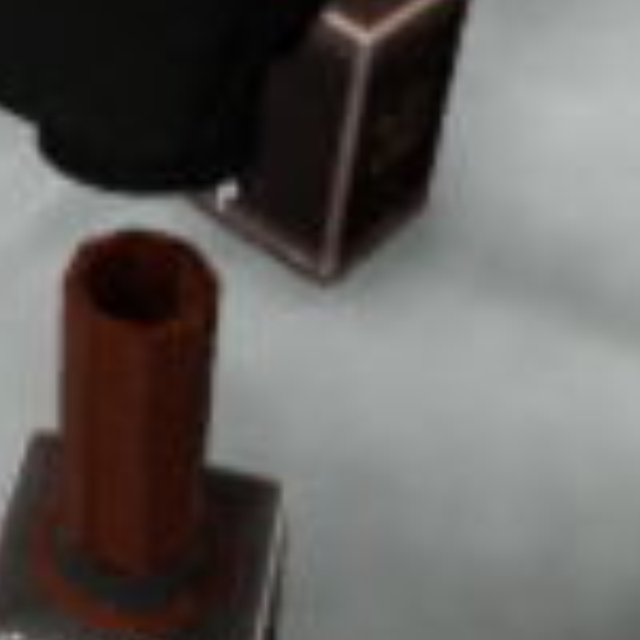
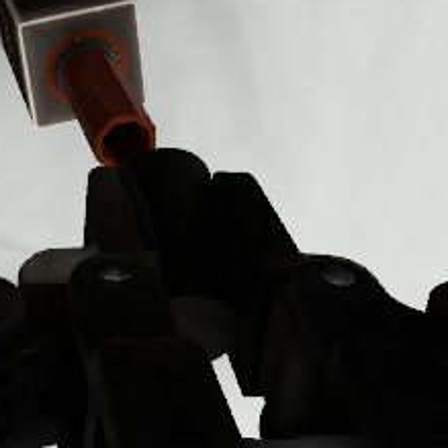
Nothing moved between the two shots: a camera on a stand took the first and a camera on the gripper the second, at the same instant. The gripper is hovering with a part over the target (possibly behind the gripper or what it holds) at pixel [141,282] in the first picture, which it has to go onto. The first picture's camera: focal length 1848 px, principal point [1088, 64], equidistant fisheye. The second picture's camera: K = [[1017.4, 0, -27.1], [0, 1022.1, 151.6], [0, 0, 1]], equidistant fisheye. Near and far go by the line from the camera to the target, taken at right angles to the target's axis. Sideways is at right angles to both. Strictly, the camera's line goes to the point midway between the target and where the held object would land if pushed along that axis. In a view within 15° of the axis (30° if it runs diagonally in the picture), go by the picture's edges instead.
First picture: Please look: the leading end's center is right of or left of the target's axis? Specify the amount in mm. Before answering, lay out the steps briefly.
Leading end at [151, 141], target at [141, 282]
Gap along the axis ≈ 16.1 mm
Pushed straight on, it lands at [139, 305]
Its miss has a component of 0.7 px left
Scale that way ≈ 12.68 px/mm
Offset = 0.7 / 12.68 = 0.1 mm
=> Left, 0.1 mm
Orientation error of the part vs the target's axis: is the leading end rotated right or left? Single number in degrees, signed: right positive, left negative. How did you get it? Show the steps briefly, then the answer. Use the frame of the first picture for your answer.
Leading end at [151, 141]
10 mm back along its center line: [154, 9]
If it were straight, that would be at [162, 25]
The difference has a component of 9.7 px left
At about 14.26 px/mm, that's 9.7 / 14.26 = 0.7 mm
Its rear end leans asin(0.7 / 10) = 4° that way, so its leading end points right
=> +4
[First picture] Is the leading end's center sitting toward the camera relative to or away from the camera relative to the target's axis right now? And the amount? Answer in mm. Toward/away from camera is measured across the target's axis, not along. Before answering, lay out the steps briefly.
The first picture: leading end at [151, 141], target at [141, 282]
The second picture: leading end at [163, 184], target at [126, 144]
Let g be the gap along the axis, d the offset away from the first picture's camera, and s the offset to the right in the first picture
s ≈ -0.1 mm
In the first picture it looks 9.9 mm out along the axis: 0.73 g + 0.69 d = 9.9
In the second picture it looks 2.6 mm across the axis (right is positive): -0.99 d + 0.13 s = 2.6
Solving: g = 16.1 mm, d = -2.6 mm
=> Toward, 2.6 mm
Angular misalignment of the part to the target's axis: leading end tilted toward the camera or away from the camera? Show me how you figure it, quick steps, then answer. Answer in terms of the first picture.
Leading end at [151, 141]
10 mm back along its center line: [154, 9]
If it were straight, that would be at [162, 25]
The difference has a component of 18.2 px away from the camera
At about 8.65 px/mm, that's 18.2 / 8.65 = 2.1 mm
Its rear end leans asin(2.1 / 10) = 12° that way, so its leading end points toward the camera
=> Toward
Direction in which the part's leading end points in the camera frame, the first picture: [-0.22, 0.91, 0.35]
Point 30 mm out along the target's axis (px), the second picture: [173, 235]
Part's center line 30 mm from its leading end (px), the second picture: [182, 311]
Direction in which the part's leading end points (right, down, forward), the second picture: [0.04, -0.62, 0.78]
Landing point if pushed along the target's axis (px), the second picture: [139, 139]
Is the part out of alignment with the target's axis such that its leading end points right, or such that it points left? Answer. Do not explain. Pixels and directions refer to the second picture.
Right
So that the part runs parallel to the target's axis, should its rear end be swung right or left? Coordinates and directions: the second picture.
Right
